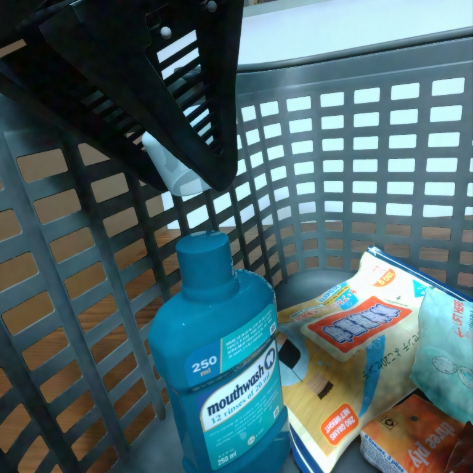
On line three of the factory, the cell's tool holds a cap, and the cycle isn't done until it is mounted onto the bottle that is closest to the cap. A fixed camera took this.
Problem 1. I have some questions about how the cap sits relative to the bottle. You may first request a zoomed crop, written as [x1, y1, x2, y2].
[160, 140, 310, 290]
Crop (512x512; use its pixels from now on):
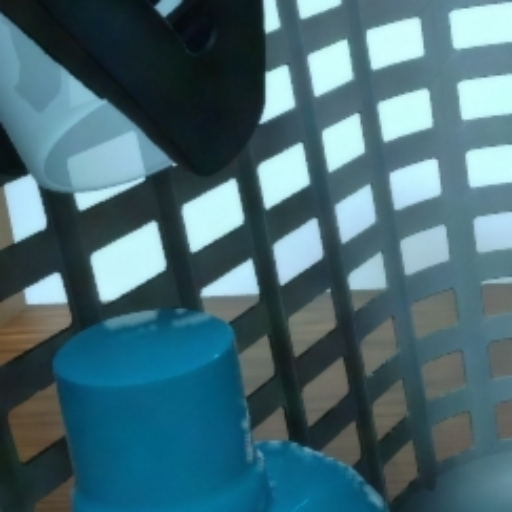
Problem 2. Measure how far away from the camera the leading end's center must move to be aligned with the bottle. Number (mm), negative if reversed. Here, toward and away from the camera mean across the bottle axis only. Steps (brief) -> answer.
Leading end at (145, 124), bottle at (142, 340)
Gap along the axis ≈ 29.7 mm
Pushed straight on, it lands at (180, 328)
Its miss has a component of 4.5 px further from the camera
Scale that way ≈ 2.58 px/mm
Offset = 4.5 / 2.58 = 1.7 mm
=> -1.7
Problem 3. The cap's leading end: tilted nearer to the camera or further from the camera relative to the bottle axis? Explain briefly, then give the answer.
If it were straight, the cap would be seen about 78° from end-on
It's seen about 69° from end-on
Its top leans 78 - 69 = 9° nearer to the camera, so its leading end points further from the camera
=> Further
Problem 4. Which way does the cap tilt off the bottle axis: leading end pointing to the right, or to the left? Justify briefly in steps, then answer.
Leading end at (145, 124)
10 mm back along its center line: (113, 58)
If it were straight, that would be at (132, 49)
The difference has a component of 20.0 px to the left
At about 7.75 px/mm, that's 20.0 / 7.75 = 2.6 mm
Its top leans asin(2.6 / 10) = 15° that way, so its leading end points to the right
=> Right
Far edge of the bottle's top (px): (138, 308)
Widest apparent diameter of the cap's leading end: 248 px
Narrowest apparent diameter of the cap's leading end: 92 px
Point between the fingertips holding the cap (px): (121, 147)
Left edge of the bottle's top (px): (50, 356)
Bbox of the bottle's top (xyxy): [51, 305, 233, 379]
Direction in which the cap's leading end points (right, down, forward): [0.36, 0.77, 0.53]
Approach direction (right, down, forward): [0.13, 0.92, 0.37]
